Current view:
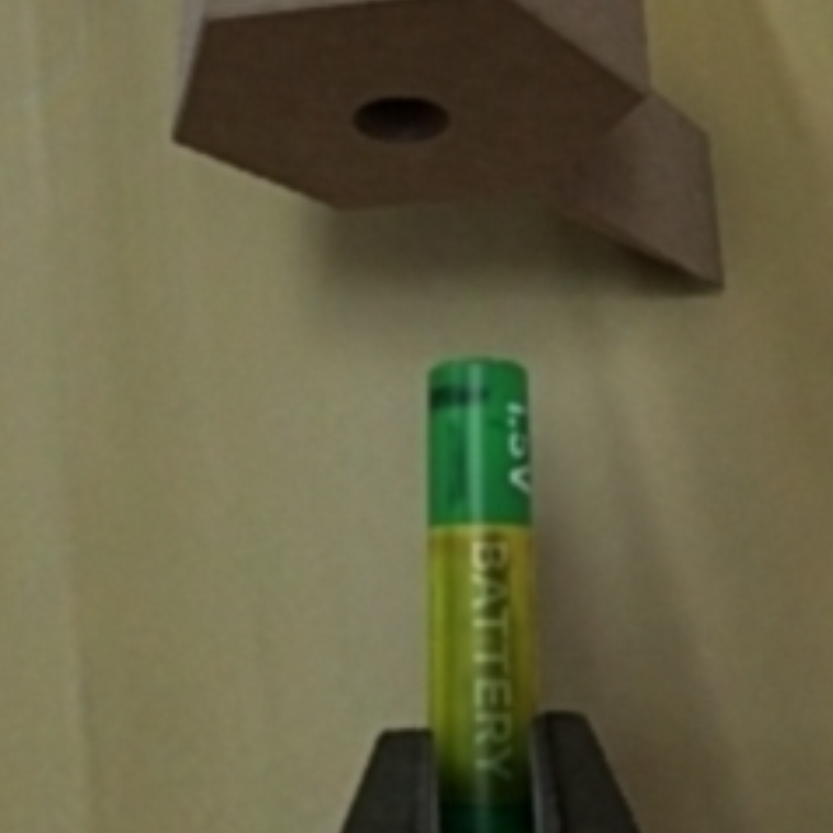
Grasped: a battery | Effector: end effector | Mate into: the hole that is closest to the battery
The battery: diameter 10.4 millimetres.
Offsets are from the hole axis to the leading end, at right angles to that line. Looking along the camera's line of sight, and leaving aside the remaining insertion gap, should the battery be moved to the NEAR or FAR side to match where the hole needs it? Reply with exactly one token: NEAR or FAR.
FAR
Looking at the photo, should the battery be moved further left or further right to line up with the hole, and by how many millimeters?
Further left, 7.9 mm
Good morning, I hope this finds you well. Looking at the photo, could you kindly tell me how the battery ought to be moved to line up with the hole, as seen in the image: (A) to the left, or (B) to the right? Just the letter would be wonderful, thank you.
A
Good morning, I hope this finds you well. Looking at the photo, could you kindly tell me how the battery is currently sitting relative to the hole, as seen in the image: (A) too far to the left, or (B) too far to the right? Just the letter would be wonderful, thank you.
B
